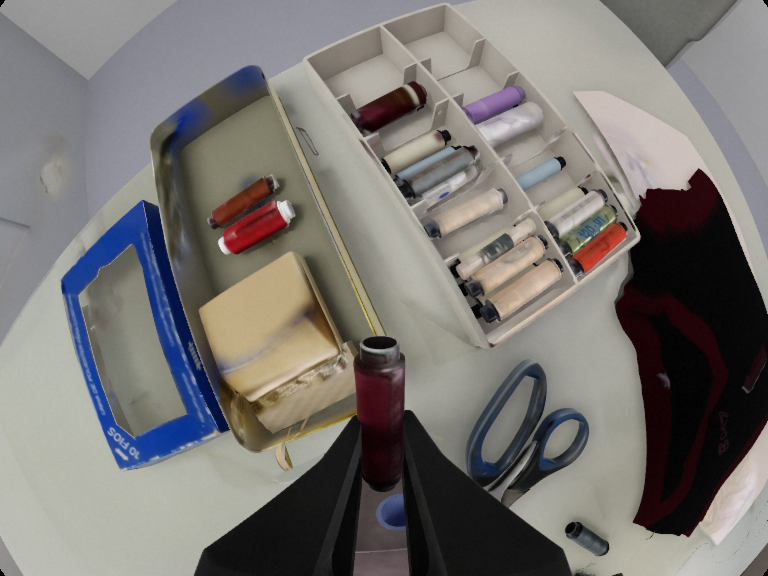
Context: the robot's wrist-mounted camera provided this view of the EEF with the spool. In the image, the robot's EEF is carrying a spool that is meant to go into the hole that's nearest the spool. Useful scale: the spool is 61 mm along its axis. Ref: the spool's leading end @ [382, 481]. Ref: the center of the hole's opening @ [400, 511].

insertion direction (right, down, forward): [0.17, 0.95, 0.24]
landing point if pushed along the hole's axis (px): [392, 515]
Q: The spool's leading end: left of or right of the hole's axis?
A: left
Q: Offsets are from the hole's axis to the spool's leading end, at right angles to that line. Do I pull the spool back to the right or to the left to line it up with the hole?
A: right
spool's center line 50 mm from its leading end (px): [380, 373]
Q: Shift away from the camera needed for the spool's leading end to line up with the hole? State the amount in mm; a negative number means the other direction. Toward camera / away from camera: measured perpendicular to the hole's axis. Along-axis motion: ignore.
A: 1
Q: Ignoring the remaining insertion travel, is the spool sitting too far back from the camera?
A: No.
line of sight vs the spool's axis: 43°
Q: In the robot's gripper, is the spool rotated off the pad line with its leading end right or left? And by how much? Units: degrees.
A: right, 1°
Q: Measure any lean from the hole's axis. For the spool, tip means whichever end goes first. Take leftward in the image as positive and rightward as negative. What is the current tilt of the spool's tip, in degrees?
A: 9°
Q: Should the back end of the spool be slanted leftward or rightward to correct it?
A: It should be slanted leftward.
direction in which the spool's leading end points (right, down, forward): [0.01, 0.97, 0.23]
